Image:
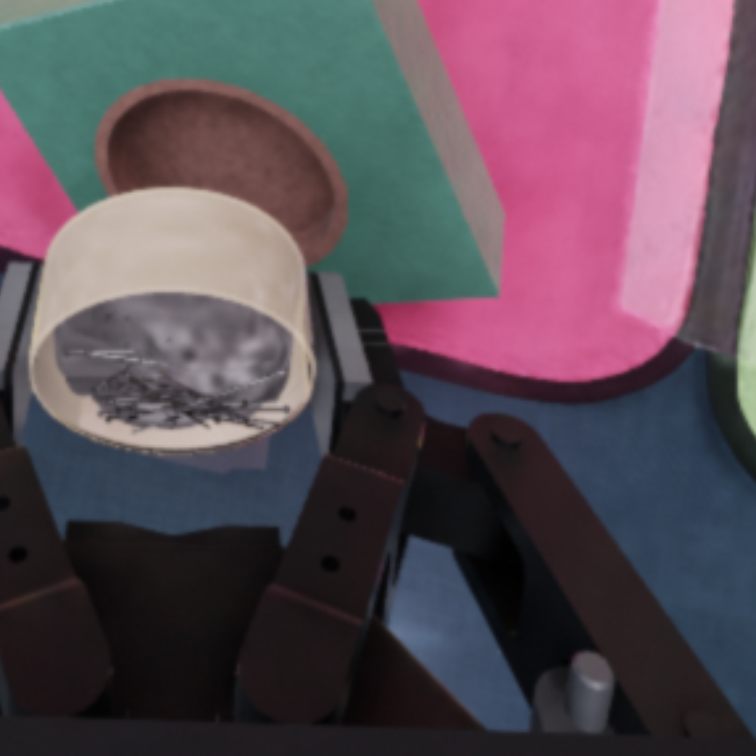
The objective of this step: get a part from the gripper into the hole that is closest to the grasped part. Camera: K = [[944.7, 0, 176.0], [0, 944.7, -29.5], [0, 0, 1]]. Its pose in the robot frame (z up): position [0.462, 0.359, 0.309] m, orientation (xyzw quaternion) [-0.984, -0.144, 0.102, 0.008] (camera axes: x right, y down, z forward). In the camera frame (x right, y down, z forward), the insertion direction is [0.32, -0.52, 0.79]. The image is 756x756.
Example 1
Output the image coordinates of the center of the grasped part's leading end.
(174, 276)
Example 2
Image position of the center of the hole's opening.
(216, 184)
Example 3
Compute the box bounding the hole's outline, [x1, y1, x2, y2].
[106, 90, 333, 268]
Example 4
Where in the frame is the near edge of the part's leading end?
(207, 189)
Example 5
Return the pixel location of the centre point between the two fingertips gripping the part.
(173, 311)
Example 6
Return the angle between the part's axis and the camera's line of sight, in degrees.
53°
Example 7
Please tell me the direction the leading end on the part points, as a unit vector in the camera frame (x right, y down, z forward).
[0.02, -0.57, 0.82]
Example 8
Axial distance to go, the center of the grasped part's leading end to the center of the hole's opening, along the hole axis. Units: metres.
0.0338 m
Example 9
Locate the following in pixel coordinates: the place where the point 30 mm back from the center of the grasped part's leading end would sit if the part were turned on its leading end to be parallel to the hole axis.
(125, 393)
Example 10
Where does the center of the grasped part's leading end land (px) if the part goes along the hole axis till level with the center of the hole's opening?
(217, 172)
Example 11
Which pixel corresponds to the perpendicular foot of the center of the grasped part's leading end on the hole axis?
(173, 288)
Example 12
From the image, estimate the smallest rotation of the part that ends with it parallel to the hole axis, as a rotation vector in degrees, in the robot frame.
[1, -15, -10]
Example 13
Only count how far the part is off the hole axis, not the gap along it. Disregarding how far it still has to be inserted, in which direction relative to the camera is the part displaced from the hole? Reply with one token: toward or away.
toward
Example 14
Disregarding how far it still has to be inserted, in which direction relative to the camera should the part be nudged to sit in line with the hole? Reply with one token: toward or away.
away
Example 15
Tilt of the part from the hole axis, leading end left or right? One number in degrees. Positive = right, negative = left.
-18
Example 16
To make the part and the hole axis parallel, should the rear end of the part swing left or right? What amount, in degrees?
left, 18°
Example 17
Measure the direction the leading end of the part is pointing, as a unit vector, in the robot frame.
[-0.31, 0.54, -0.78]
